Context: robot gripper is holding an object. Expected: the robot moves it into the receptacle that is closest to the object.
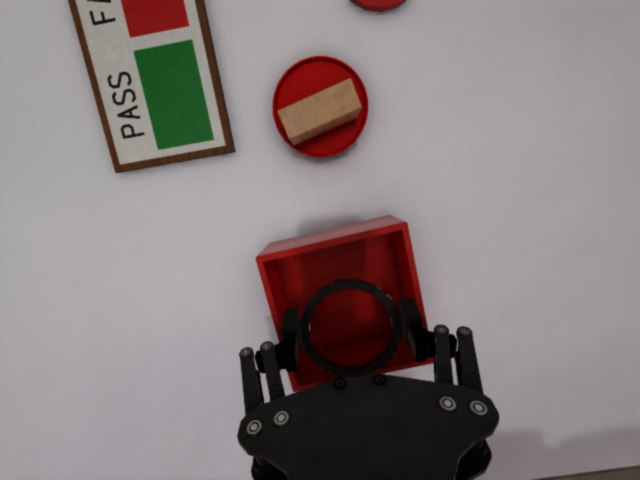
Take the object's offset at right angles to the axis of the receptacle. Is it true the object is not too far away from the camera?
No
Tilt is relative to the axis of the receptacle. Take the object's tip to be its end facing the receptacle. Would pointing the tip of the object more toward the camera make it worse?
No
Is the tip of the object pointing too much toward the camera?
No
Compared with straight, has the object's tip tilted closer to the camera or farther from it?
Farther from the camera.
